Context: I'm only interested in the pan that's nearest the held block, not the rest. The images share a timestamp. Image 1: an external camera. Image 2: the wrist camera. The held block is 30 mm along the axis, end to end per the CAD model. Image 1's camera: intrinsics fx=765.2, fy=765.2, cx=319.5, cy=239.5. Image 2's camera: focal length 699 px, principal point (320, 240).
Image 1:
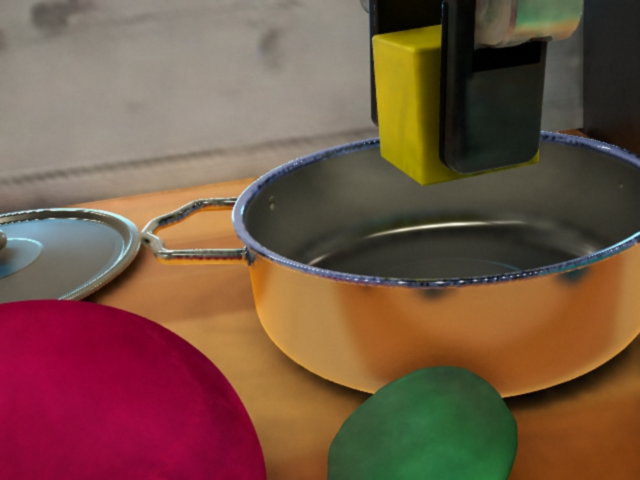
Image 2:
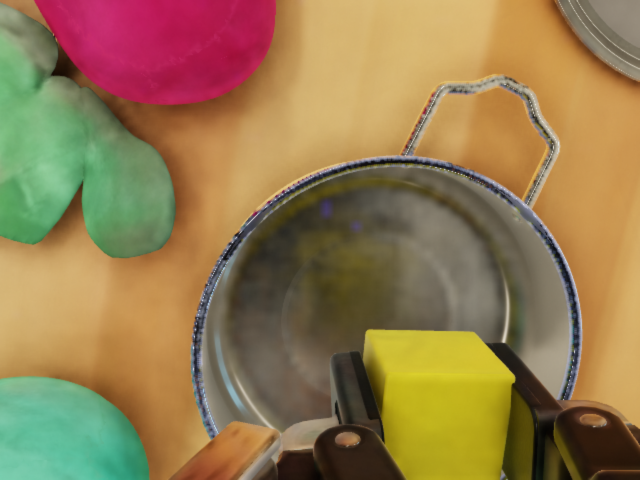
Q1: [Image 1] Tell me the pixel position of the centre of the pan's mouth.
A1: (442, 186)
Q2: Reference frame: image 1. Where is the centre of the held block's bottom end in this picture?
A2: (456, 160)
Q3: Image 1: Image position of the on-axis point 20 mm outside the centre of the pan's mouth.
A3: (438, 102)
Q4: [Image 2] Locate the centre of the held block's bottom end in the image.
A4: (413, 385)
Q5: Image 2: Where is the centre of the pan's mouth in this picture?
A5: (393, 356)
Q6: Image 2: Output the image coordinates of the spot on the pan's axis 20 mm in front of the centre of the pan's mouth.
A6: (413, 388)
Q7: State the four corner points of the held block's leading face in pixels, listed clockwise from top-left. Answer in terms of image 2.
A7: (365, 325), (474, 331), (460, 441), (353, 439)
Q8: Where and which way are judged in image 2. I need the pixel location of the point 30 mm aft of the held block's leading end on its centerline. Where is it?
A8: (452, 441)
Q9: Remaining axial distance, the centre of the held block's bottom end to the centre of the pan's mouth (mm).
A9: 4.0 mm
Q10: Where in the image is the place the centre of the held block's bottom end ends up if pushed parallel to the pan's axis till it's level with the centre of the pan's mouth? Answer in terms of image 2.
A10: (409, 379)
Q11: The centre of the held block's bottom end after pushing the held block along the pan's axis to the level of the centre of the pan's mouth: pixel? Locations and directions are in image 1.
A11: (456, 176)
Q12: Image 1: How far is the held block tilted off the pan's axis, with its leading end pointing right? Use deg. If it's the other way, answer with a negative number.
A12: 1
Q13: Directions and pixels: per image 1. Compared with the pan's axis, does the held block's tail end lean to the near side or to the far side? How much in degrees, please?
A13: 0°
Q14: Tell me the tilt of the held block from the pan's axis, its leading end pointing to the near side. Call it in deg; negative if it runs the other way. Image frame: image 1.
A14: 0
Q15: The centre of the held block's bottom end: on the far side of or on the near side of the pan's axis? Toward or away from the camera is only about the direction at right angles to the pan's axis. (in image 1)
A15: far side
